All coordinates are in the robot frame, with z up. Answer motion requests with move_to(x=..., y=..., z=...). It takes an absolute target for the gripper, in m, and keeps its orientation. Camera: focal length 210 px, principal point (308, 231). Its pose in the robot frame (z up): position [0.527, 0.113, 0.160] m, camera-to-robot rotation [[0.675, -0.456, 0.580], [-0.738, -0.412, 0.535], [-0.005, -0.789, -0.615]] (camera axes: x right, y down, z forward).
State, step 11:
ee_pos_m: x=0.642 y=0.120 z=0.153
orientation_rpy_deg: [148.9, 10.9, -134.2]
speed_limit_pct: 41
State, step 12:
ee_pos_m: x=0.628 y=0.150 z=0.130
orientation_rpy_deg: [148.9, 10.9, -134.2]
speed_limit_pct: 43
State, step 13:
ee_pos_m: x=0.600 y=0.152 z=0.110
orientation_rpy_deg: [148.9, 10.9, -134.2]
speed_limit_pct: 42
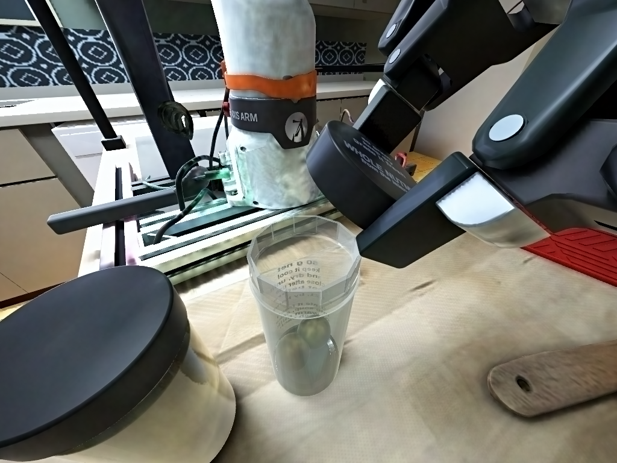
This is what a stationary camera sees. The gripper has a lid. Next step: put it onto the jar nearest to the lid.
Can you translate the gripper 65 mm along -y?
move_to(x=0.600, y=0.087, z=0.110)

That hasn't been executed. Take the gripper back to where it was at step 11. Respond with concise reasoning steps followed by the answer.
Now at x=0.600 y=0.152 z=0.110
Move by x=0.042 y=-0.032 z=0.043
x: 0.600 + 0.042 = 0.642
y: 0.152 - 0.032 = 0.120
z: 0.110 + 0.043 = 0.153
=> move_to(x=0.642, y=0.120, z=0.153)
